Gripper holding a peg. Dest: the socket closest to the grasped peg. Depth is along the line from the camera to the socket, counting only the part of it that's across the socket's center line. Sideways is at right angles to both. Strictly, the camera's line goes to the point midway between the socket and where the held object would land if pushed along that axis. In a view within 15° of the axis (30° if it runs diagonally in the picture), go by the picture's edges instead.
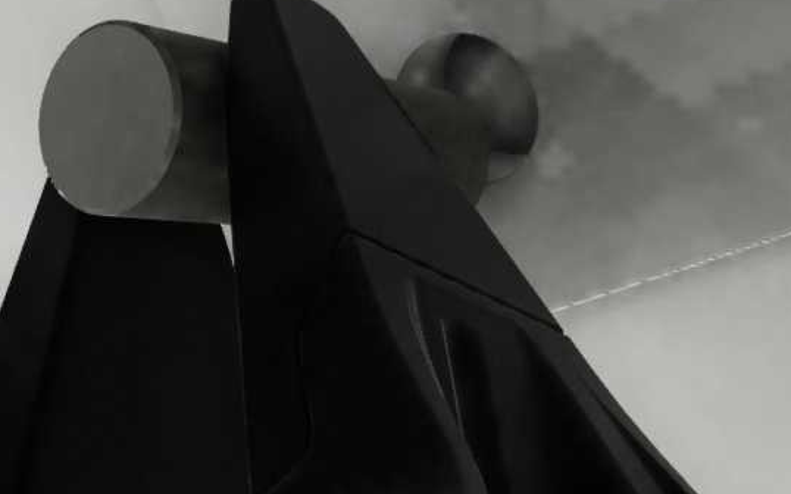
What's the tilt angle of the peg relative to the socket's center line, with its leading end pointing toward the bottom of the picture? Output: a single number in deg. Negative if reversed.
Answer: 19.9
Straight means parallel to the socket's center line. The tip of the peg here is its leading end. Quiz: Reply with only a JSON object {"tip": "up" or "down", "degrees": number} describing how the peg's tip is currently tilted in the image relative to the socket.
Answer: {"tip": "down", "degrees": 19.9}
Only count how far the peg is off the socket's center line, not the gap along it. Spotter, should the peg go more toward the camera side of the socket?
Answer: Yes
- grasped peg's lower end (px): [426, 163]
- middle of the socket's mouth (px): [464, 109]
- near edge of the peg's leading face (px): [485, 130]
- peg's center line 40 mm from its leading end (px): [180, 127]
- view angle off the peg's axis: 32.5°
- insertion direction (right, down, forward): [0.47, -0.18, 0.87]
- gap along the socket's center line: 0.43 cm
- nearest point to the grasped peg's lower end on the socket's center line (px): [448, 118]
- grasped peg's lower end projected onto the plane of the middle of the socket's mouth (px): [442, 153]
